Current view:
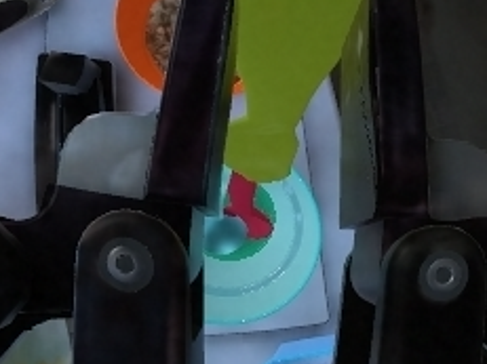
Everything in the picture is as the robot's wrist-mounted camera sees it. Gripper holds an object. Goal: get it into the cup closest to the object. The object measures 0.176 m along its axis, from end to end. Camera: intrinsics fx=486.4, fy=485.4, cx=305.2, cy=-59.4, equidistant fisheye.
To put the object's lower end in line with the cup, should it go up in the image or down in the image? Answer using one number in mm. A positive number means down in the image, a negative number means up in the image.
23.3

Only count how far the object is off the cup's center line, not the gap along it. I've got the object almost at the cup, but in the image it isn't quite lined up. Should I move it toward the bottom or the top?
bottom

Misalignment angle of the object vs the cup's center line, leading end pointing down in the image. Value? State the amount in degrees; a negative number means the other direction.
10.3

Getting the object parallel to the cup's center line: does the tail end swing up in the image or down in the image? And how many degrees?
10.3 degrees down

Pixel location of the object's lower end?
[262, 182]

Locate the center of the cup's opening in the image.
[220, 232]

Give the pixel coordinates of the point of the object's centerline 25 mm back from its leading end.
[265, 169]

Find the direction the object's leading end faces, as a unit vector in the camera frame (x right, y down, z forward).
[-0.13, 0.64, 0.76]

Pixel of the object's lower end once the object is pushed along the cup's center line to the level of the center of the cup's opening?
[262, 182]

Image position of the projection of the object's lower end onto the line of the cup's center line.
[220, 233]
